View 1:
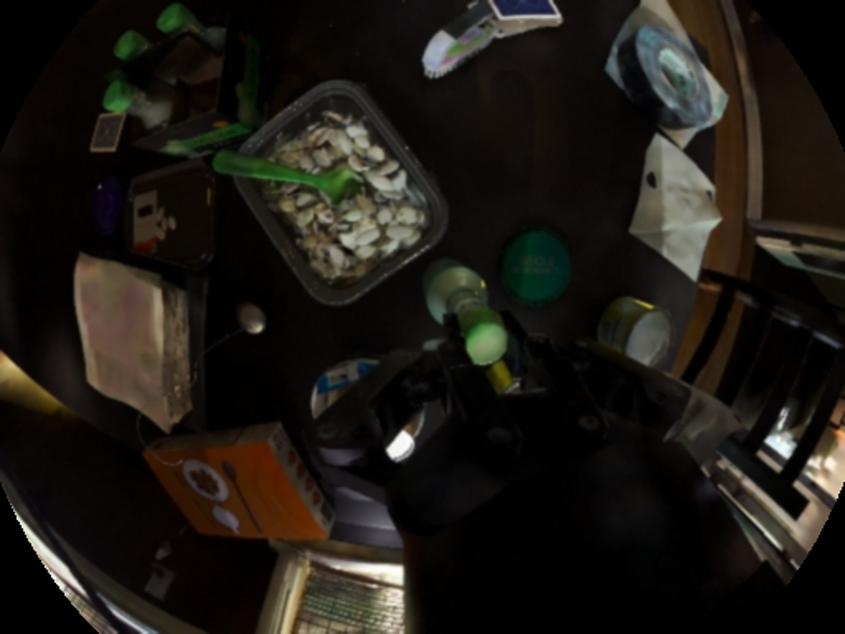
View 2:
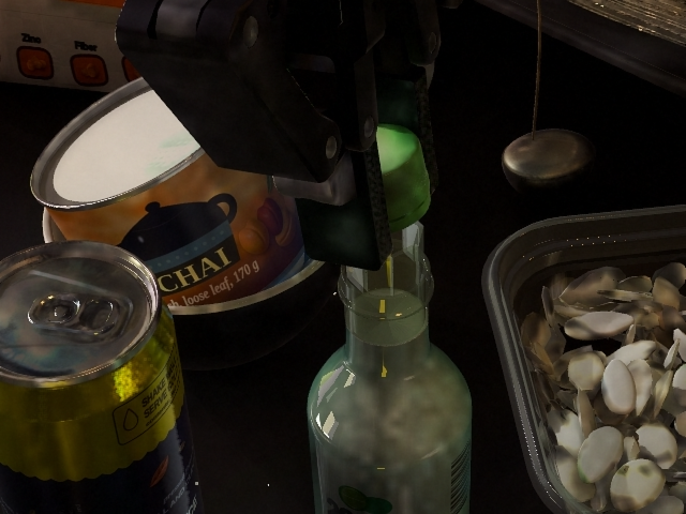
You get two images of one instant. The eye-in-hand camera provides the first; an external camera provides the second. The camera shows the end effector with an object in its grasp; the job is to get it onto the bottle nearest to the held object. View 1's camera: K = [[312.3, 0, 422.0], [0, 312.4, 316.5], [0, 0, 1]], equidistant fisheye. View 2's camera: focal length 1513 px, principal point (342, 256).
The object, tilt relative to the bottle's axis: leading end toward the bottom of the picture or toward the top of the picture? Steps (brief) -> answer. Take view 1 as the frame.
Leading end at (477, 327)
10 mm back along its center line: (481, 336)
If it were straight, that would be at (482, 333)
The difference has a component of 3.2 px toward the bottom of the picture
At about 1.86 px/mm, that's 3.2 / 1.86 = 1.7 mm
Its rear end leans asin(1.7 / 10) = 10° that way, so its leading end points toward the top of the picture
Final answer: Up
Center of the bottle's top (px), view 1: (475, 322)
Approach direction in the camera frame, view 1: [-0.04, -0.26, 0.96]
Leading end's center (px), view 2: (382, 206)
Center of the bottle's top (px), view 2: (384, 232)
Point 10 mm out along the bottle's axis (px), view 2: (383, 202)
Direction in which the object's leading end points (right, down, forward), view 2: [0.19, 0.78, 0.60]
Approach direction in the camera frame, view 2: [0.04, 0.74, 0.67]
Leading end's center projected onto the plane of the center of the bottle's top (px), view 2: (383, 230)
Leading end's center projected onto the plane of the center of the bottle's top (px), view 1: (474, 323)
